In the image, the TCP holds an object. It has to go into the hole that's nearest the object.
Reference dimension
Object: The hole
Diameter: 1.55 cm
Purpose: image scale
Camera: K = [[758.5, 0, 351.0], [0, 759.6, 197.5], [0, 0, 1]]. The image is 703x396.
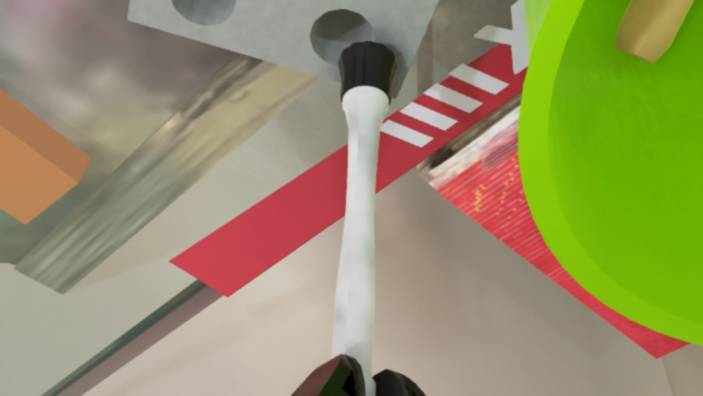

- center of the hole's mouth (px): (342, 38)
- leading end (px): (367, 60)
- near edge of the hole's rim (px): (344, 9)
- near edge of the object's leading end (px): (370, 38)
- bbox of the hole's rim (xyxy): [309, 9, 375, 66]
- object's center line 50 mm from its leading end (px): (358, 240)
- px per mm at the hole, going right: 4.2
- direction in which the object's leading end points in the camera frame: [0.05, -0.84, 0.55]
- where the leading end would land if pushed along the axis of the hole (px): (368, 53)

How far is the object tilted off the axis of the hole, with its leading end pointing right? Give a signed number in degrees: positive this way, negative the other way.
-1.2

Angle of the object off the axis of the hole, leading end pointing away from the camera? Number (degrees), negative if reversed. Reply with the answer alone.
-13.8

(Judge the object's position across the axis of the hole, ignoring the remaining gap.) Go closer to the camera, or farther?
Closer.

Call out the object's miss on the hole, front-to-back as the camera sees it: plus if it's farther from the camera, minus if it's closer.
+3.4 mm
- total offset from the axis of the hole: 7.4 mm
